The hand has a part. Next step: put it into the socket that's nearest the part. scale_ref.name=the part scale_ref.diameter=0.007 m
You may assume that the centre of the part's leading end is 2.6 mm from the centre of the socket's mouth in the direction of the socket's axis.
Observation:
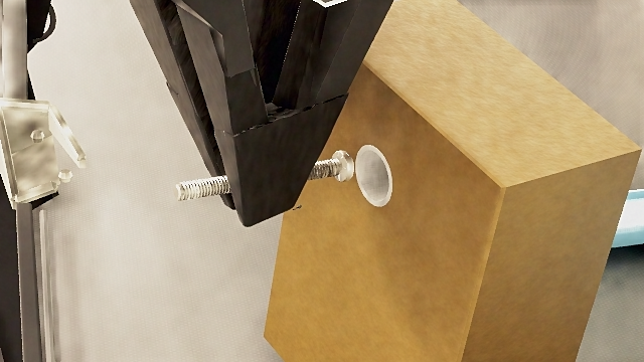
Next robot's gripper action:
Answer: Tilt the part's rear end 5° down in the image, pivoting on its leading end. Move the part 3.7 mm down in the image and 4.5 mm towards the camera. Then guide it straight in.
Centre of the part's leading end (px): (349, 165)
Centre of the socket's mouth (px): (373, 175)
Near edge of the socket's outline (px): (387, 172)
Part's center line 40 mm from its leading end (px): (187, 190)
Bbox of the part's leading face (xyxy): [341, 149, 357, 180]
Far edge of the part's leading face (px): (341, 167)
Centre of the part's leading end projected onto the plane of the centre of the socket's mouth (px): (358, 162)
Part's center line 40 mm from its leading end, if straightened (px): (192, 205)
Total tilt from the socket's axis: 5°
